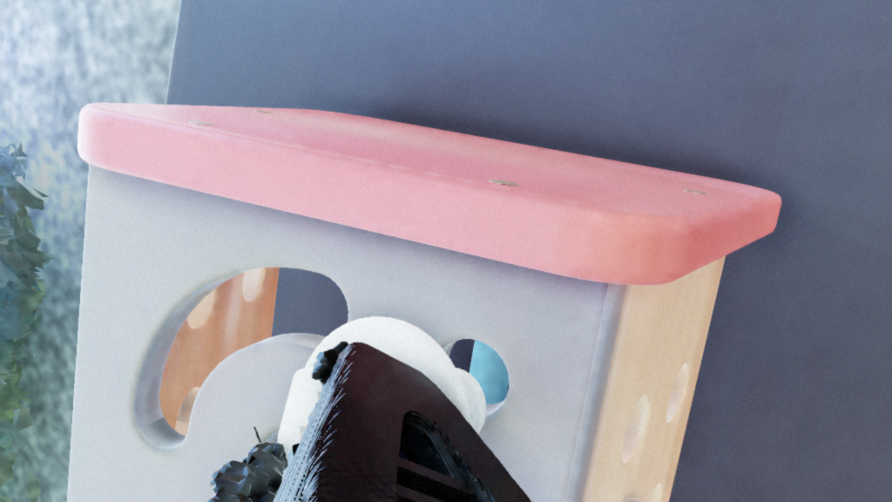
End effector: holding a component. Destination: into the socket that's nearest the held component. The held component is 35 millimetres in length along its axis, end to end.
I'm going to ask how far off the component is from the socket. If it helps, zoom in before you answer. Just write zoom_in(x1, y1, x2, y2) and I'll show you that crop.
zoom_in(390, 310, 580, 500)
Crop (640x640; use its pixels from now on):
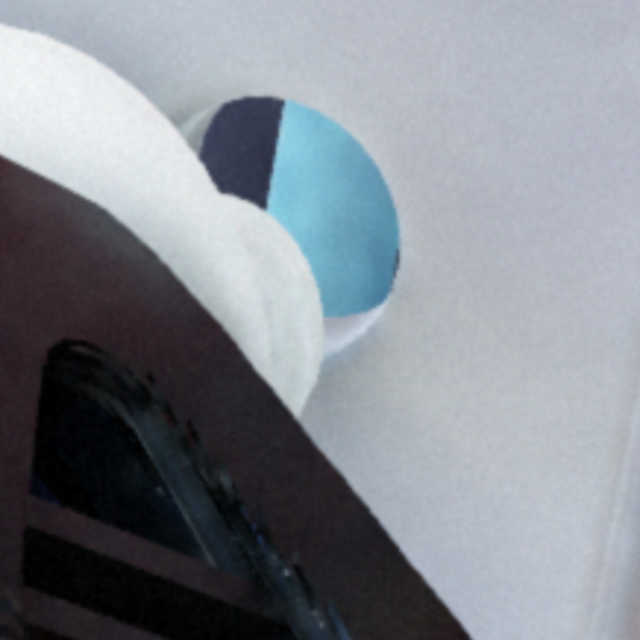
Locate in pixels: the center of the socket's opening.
(266, 232)
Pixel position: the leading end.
(228, 320)
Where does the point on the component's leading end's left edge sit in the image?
(125, 302)
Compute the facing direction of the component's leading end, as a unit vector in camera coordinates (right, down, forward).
[0.54, 0.06, 0.84]
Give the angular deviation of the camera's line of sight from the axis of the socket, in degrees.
27 degrees
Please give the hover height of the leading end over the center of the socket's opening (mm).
6 mm
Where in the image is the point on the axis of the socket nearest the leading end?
(229, 261)
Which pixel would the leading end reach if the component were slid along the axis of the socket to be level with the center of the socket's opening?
(266, 289)
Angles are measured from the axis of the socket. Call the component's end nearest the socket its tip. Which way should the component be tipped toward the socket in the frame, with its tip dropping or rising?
rising
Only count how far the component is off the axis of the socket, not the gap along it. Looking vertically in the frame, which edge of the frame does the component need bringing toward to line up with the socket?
The top edge
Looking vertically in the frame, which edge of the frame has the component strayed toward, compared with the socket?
The bottom edge
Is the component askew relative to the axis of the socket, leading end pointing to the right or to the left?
right
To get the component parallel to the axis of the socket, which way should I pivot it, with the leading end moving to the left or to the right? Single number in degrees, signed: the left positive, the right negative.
+11
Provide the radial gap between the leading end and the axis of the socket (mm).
3 mm
